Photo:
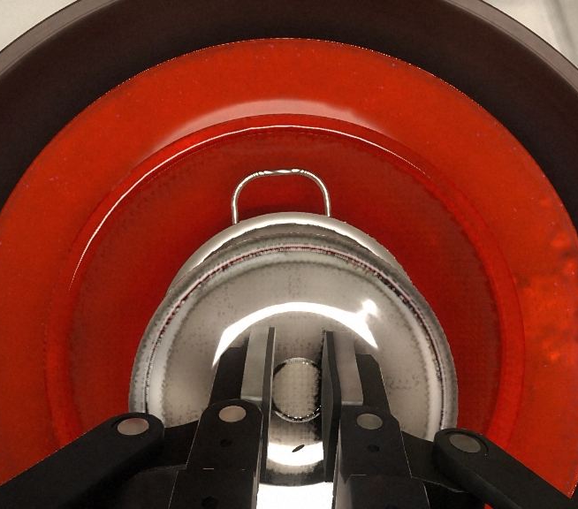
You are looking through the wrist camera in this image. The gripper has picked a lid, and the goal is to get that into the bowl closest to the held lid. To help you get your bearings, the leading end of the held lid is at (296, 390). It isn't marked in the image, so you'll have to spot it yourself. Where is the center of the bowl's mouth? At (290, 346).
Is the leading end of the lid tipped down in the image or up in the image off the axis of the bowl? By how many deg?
Down, 7 deg
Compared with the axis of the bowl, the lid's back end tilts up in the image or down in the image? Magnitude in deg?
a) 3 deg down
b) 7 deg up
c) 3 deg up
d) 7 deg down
b
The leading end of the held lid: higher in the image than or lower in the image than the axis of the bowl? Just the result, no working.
Lower
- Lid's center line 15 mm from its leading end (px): (298, 389)
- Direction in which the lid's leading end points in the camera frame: [-0.06, 0.24, 0.97]
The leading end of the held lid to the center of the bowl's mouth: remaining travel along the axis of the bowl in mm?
Can't tell exactly when looking along the axis: probably 12 to 33 mm. A look from the side would help.
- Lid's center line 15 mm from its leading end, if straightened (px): (297, 396)
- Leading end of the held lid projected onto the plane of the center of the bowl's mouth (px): (294, 383)
